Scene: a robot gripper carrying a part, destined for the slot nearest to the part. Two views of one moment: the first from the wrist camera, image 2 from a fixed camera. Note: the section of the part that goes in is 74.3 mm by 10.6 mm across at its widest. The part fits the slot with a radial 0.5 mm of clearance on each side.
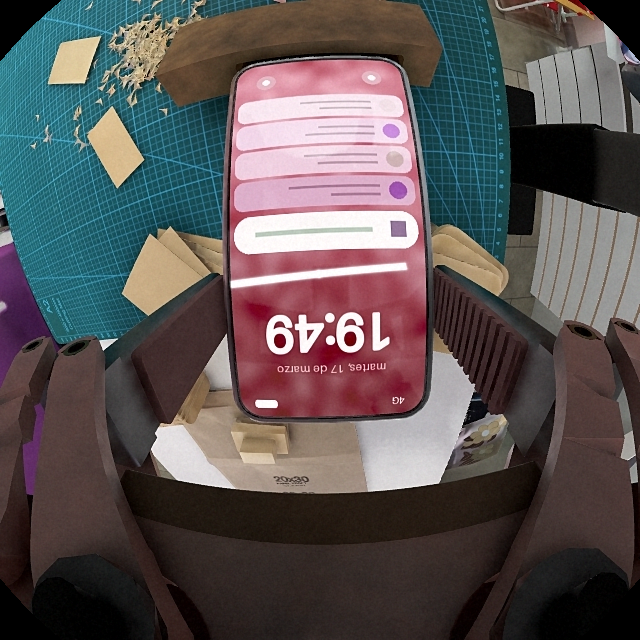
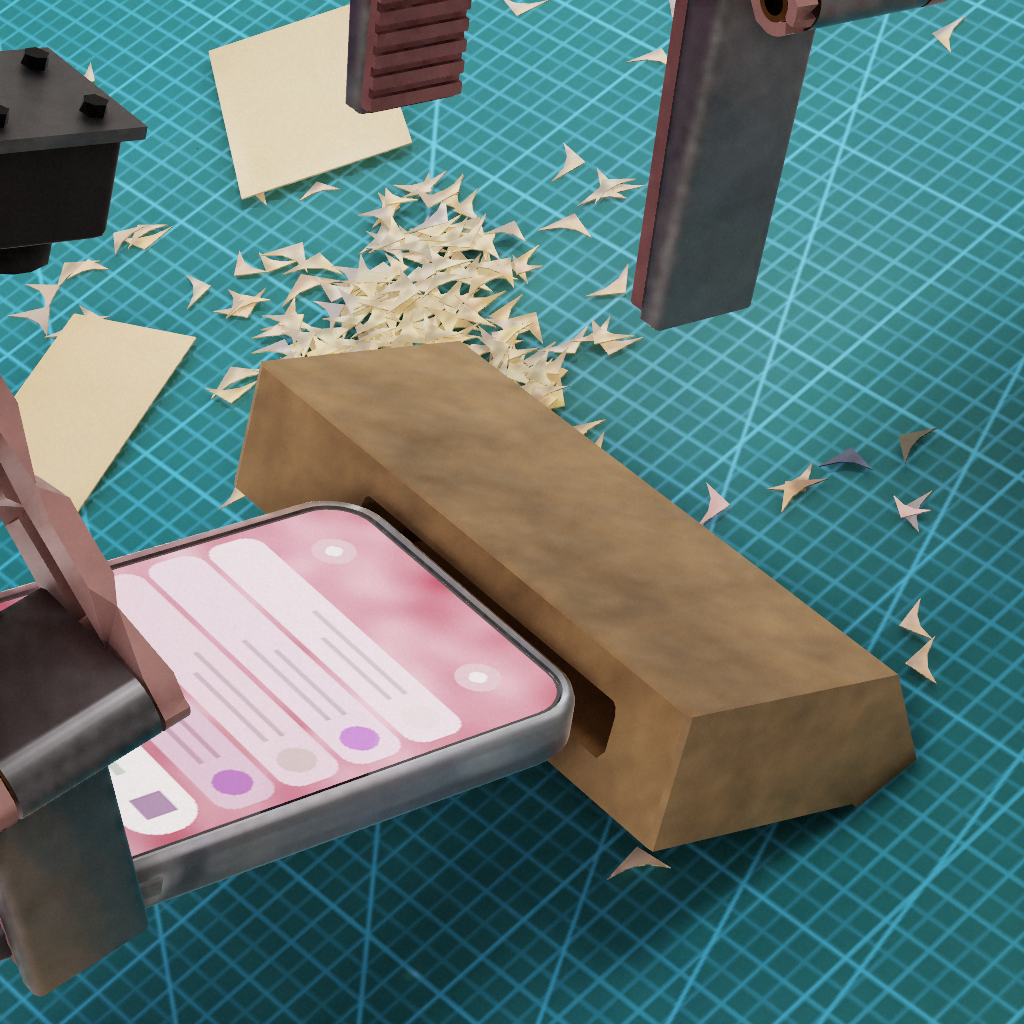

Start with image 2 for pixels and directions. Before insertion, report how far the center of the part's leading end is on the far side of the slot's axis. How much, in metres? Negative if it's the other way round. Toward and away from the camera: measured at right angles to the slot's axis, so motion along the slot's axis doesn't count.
-0.0011

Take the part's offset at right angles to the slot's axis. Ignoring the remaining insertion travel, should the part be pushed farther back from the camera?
Yes.

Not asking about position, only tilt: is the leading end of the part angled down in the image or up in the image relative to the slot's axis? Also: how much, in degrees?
Up, 7 degrees

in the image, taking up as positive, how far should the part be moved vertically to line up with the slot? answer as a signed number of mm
-1.9 mm

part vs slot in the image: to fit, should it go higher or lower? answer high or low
low

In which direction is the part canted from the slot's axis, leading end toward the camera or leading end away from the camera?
Toward

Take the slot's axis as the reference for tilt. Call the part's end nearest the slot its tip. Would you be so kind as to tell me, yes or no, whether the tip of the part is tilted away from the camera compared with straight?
No

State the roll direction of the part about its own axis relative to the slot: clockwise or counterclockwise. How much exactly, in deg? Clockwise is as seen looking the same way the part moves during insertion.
Clockwise, 1 degree

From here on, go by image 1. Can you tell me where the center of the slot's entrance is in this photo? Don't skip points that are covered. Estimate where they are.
[319, 62]

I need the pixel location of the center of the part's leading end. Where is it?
[318, 62]

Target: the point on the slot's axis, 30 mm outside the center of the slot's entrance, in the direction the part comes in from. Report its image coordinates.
[320, 104]

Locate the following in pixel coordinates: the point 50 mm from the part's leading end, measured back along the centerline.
[322, 152]

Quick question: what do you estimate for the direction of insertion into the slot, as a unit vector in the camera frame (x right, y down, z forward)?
[-0.02, -1.00, 0.03]

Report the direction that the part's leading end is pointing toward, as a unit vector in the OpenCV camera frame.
[-0.04, -0.99, -0.12]

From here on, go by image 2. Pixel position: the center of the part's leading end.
[469, 613]

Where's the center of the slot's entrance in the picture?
[478, 622]

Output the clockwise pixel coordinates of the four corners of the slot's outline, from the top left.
[364, 492], [618, 705], [601, 762], [351, 547]

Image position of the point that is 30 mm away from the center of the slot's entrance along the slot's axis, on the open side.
[342, 646]

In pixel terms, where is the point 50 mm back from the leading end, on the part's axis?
[231, 690]

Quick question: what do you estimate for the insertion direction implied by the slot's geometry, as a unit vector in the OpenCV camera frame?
[0.77, -0.11, 0.63]

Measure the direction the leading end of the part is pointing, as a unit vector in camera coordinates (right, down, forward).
[0.79, -0.24, 0.57]

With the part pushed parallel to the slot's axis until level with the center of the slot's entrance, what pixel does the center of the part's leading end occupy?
[480, 611]

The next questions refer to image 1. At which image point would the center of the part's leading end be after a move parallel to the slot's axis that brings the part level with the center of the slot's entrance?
[318, 59]
